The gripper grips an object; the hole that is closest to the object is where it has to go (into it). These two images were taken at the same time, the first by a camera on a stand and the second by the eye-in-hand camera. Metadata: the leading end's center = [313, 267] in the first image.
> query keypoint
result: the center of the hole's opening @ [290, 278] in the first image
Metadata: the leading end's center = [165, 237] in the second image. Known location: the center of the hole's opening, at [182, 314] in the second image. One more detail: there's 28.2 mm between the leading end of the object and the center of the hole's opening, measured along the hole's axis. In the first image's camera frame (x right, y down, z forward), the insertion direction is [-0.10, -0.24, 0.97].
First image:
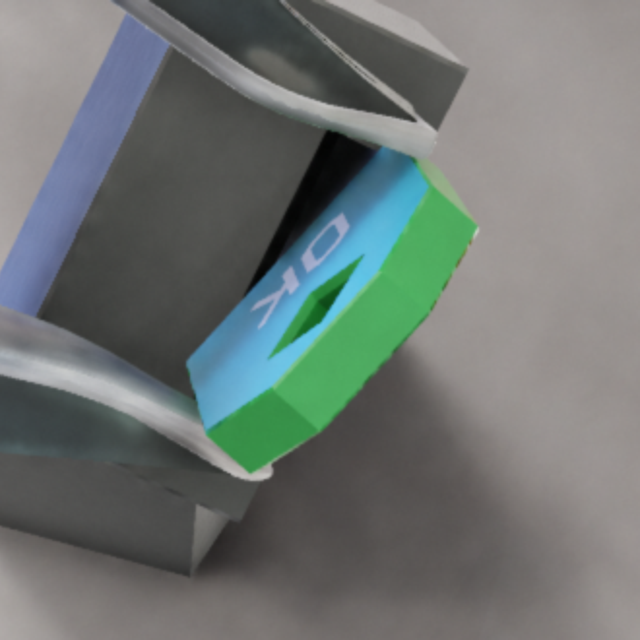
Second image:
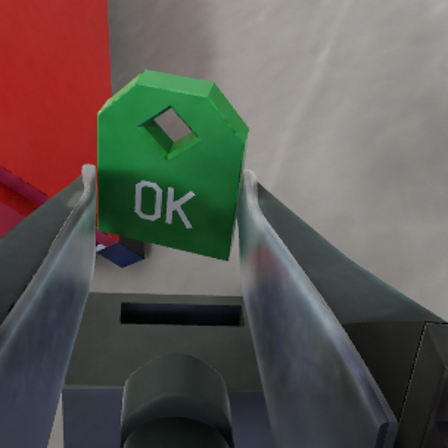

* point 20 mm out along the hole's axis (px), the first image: [320, 322]
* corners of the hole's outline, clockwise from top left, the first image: [327, 127], [389, 156], [252, 427], [191, 399]
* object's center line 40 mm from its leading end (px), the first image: [350, 351]
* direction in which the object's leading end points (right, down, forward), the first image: [-0.02, -0.21, 0.98]
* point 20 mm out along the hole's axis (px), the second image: [187, 251]
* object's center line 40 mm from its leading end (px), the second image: [175, 82]
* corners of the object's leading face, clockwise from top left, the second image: [106, 214], [233, 243], [228, 262], [97, 231]
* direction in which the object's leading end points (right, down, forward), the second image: [-0.06, 0.86, 0.51]
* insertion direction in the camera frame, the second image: [-0.06, 0.90, 0.44]
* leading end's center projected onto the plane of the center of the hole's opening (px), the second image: [159, 329]
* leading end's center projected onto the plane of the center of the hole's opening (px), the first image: [269, 208]
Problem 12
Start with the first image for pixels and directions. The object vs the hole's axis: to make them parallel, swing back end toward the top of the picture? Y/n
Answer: no
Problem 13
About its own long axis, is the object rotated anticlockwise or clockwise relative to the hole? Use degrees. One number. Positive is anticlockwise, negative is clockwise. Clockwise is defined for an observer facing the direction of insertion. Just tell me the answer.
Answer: -16
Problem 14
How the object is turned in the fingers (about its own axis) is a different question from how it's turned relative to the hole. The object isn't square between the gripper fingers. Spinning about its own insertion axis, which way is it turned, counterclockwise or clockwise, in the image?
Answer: clockwise
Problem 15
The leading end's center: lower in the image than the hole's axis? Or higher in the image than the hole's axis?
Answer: higher
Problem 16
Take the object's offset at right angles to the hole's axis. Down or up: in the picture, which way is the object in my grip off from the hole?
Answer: up
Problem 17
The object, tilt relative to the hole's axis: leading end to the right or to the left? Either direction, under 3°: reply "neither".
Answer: right
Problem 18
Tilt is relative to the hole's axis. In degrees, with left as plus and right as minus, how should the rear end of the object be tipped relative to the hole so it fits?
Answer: -4°
